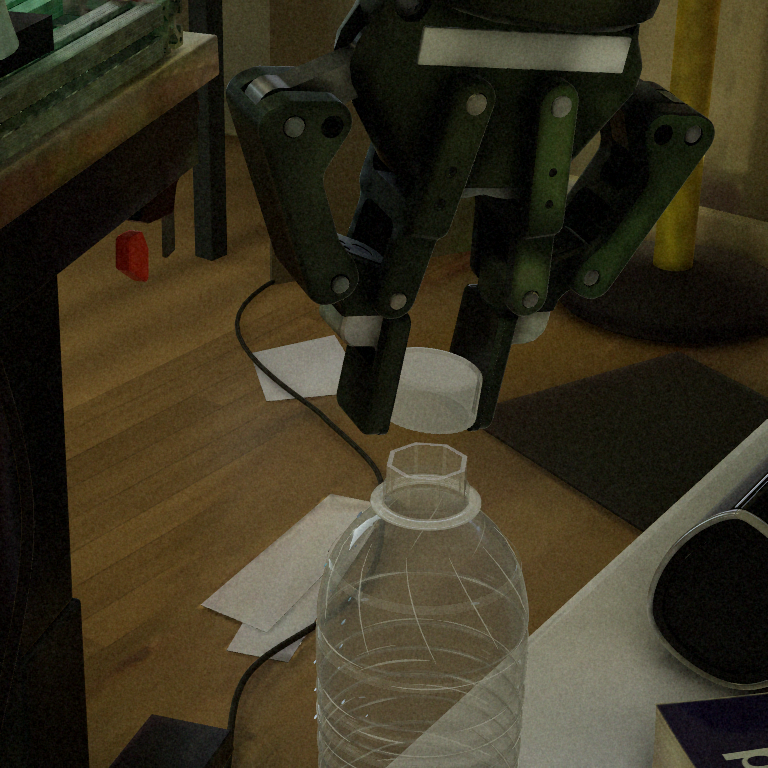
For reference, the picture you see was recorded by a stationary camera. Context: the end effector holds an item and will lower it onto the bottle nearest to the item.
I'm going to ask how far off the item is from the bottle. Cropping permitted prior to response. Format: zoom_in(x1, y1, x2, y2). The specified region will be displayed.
zoom_in(350, 350, 510, 510)
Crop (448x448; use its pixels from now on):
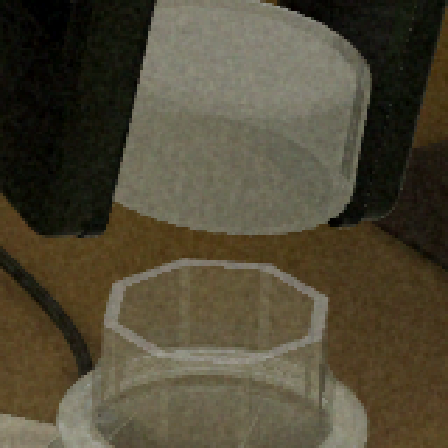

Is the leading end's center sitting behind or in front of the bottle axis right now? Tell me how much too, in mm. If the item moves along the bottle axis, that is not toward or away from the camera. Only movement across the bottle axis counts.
Behind, 2.6 mm

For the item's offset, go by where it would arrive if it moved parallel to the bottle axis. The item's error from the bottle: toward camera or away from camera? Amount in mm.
Away from camera, 2.6 mm.

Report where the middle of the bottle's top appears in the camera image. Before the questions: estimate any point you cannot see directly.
[215, 310]

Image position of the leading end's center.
[210, 169]

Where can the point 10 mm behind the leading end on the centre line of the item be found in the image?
[226, 80]

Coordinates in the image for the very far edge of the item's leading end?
[212, 108]

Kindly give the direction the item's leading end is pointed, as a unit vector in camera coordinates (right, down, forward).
[-0.15, 0.89, 0.42]

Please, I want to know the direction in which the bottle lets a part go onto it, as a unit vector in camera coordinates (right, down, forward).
[-0.02, 0.90, 0.43]

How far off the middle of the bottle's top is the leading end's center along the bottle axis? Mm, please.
14.7 mm

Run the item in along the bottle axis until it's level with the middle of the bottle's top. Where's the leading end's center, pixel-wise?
[206, 298]

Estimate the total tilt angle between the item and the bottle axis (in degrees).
8 deg
